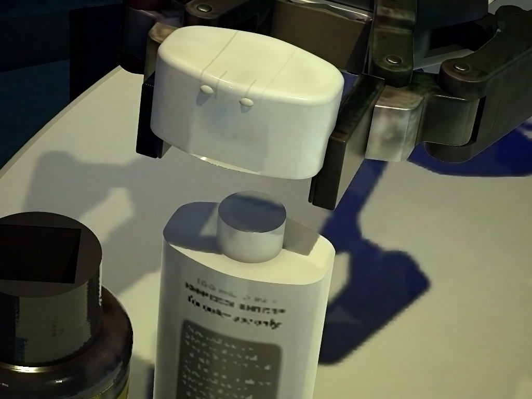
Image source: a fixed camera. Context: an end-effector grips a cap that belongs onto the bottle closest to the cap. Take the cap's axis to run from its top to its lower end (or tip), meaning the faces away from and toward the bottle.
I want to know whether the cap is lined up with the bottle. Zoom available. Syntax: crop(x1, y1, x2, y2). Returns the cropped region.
crop(120, 0, 430, 310)
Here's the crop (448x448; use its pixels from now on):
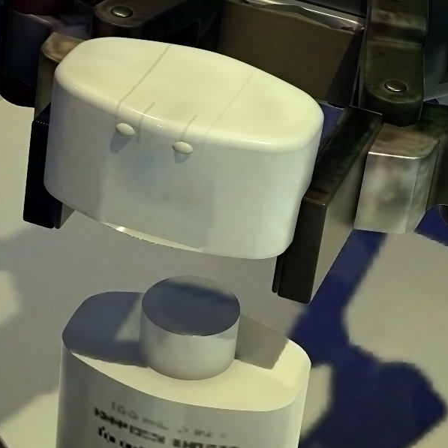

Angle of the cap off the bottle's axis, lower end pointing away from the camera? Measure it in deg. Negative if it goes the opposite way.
-4

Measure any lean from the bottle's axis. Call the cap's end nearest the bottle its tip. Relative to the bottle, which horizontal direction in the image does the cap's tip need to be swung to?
Right

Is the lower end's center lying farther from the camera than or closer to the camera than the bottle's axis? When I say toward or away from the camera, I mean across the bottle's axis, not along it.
Farther

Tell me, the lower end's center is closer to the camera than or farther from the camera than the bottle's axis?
Farther

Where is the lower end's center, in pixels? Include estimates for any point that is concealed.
[173, 200]

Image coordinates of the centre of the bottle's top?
[191, 305]

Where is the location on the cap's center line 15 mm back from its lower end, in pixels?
[183, 127]

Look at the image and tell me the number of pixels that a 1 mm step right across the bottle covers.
5.5

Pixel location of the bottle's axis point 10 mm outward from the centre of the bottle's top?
[195, 262]

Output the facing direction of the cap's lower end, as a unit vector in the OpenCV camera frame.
[-0.14, 0.82, 0.55]

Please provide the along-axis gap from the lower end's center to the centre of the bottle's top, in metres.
0.0211

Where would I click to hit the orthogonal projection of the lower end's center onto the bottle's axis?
[200, 212]

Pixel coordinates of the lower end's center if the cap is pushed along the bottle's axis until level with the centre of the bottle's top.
[164, 293]
